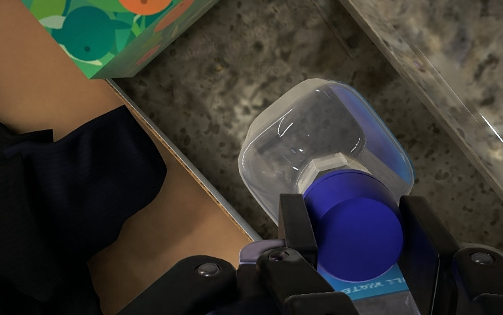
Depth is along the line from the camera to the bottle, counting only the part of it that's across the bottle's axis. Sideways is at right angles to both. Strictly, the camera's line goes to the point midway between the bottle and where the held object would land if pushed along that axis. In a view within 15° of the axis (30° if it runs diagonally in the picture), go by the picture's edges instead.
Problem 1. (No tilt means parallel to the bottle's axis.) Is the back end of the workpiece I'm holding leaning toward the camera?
No.

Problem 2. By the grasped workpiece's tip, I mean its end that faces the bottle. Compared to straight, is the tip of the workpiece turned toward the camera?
Yes

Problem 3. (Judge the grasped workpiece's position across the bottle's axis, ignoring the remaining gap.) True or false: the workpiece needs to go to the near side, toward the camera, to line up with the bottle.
True

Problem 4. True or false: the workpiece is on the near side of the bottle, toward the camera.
False
